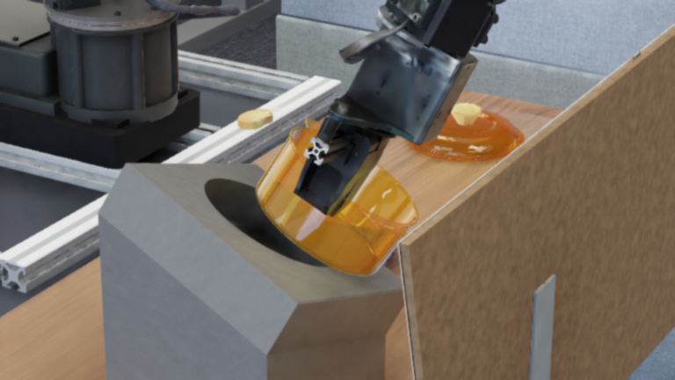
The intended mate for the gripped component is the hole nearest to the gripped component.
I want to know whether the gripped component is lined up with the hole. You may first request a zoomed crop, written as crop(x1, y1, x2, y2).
crop(140, 50, 470, 380)
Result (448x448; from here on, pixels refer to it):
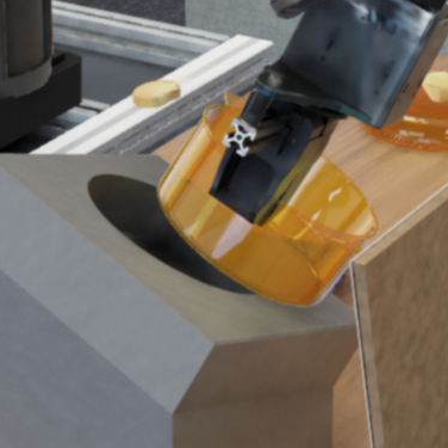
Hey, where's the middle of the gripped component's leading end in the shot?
(238, 244)
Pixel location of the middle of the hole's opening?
(179, 233)
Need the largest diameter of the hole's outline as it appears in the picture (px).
208
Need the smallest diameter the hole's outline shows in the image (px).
64
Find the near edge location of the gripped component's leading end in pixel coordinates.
(221, 274)
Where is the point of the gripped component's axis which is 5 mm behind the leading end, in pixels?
(245, 234)
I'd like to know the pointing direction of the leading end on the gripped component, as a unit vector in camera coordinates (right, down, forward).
[-0.56, 0.77, 0.31]
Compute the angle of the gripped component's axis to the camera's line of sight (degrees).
70.5
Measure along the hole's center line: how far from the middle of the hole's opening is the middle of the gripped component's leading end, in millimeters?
4.7 mm
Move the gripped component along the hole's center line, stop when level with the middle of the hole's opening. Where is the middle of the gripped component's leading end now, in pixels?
(232, 253)
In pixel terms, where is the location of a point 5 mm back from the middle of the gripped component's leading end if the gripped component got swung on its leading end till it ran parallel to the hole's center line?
(244, 234)
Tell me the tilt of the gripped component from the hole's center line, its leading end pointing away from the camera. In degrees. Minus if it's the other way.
2.2
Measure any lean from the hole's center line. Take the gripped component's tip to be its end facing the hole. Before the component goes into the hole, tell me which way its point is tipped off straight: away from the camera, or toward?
Away
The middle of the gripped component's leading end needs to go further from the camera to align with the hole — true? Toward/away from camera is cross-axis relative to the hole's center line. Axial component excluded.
no
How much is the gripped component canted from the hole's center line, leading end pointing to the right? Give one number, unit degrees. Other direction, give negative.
-4.5
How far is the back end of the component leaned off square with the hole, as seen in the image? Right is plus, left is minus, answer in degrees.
4.5°
